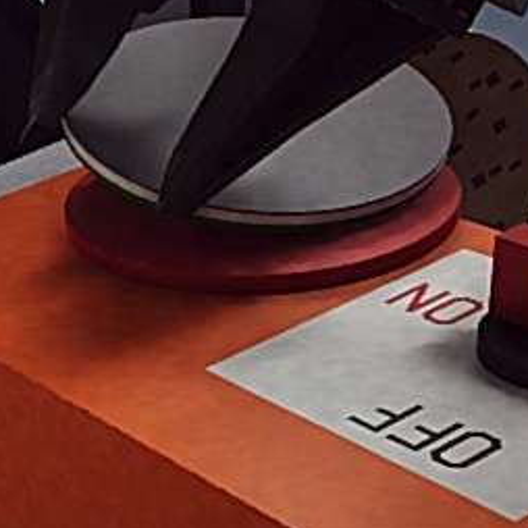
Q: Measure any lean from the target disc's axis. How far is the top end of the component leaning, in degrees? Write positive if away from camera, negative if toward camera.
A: -10°
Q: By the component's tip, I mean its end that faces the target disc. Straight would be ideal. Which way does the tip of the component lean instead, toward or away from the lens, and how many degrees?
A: Away from the lens, 10°
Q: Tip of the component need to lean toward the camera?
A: Yes
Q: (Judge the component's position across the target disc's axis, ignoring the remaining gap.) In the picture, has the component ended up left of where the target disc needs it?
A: Yes
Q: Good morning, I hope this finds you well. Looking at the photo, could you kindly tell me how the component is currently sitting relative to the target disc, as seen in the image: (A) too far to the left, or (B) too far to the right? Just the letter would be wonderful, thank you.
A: A
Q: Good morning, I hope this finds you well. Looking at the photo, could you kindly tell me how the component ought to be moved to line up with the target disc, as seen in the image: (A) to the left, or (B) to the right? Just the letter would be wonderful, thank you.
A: B
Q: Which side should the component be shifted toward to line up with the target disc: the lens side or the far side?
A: the lens side
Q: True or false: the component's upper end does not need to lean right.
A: true
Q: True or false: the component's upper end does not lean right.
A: false
